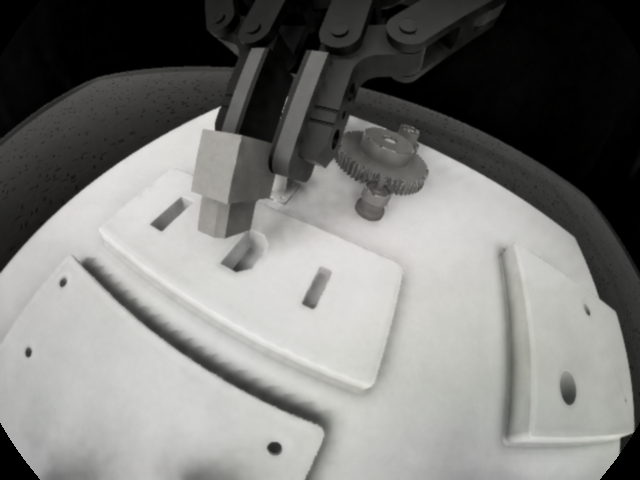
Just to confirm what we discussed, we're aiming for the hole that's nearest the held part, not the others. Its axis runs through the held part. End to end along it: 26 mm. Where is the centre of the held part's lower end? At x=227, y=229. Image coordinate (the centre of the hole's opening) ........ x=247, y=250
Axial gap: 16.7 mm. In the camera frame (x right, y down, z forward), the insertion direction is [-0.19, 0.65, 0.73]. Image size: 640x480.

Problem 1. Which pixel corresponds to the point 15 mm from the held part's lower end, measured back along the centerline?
x=236, y=177

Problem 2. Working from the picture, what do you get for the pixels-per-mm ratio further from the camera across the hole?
2.3

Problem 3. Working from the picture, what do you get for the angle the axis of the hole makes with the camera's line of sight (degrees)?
38

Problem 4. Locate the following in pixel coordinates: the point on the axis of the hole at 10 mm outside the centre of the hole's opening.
x=246, y=231

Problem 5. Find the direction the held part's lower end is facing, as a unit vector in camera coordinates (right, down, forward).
[-0.26, 0.92, 0.29]

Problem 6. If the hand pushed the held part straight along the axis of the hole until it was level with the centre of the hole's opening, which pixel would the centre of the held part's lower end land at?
x=231, y=263

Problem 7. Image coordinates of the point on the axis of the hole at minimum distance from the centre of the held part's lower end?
x=246, y=215

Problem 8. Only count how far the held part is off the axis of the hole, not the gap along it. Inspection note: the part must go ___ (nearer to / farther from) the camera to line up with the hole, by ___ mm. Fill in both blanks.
Farther from, 5 mm

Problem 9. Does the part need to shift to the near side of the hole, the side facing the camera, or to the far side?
far

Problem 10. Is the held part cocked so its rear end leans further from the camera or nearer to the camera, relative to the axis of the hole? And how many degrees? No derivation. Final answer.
28° further

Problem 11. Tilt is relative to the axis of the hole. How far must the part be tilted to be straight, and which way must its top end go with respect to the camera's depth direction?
28 degrees, top end toward the camera

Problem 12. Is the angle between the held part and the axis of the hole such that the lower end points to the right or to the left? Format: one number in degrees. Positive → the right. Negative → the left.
-13

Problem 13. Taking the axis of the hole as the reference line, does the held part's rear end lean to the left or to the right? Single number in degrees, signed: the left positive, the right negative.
-13
